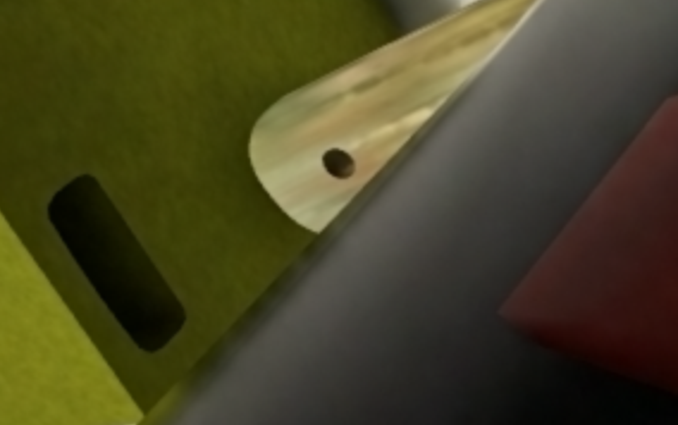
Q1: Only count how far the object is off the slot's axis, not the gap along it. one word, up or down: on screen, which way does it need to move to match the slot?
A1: down
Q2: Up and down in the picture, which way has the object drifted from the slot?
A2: Up
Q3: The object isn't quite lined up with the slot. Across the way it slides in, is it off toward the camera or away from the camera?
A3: away
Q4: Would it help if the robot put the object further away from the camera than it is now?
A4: No
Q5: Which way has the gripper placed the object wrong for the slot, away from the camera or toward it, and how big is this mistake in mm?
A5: Away from the camera, 21.0 mm.
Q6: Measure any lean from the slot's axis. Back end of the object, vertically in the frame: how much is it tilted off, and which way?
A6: 7.7°, up
